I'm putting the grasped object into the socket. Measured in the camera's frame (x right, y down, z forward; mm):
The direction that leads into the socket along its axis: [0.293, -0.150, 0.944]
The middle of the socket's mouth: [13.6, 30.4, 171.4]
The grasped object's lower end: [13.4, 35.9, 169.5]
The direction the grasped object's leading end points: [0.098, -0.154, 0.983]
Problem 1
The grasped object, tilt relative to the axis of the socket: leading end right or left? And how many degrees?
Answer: Left, 11 deg
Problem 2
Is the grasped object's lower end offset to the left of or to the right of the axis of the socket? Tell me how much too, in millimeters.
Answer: Right, 0.5 mm
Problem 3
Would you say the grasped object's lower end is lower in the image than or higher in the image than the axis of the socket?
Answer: Lower
